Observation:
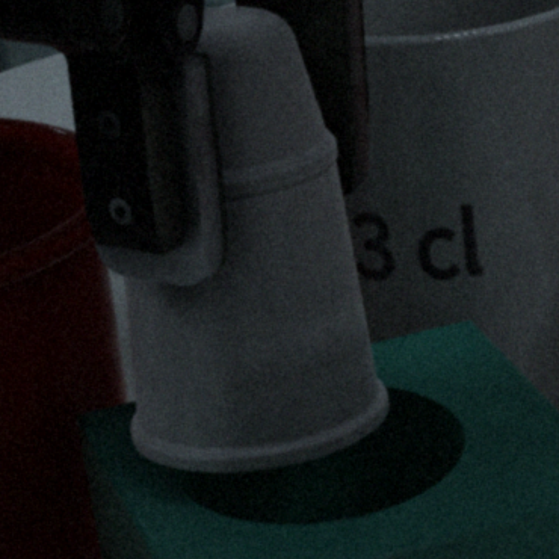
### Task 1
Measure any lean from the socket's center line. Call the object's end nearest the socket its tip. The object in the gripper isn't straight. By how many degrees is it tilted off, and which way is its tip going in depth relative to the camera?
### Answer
6°, tip toward the camera

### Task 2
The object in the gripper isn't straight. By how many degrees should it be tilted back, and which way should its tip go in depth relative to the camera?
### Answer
6°, tip away from the camera

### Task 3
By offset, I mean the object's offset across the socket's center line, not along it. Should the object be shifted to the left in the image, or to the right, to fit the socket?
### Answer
It should be shifted to the right.

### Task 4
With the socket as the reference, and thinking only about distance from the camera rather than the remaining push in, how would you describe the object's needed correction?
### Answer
Closer to the camera

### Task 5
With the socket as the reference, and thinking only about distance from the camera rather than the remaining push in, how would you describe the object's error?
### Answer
Further from the camera than the target
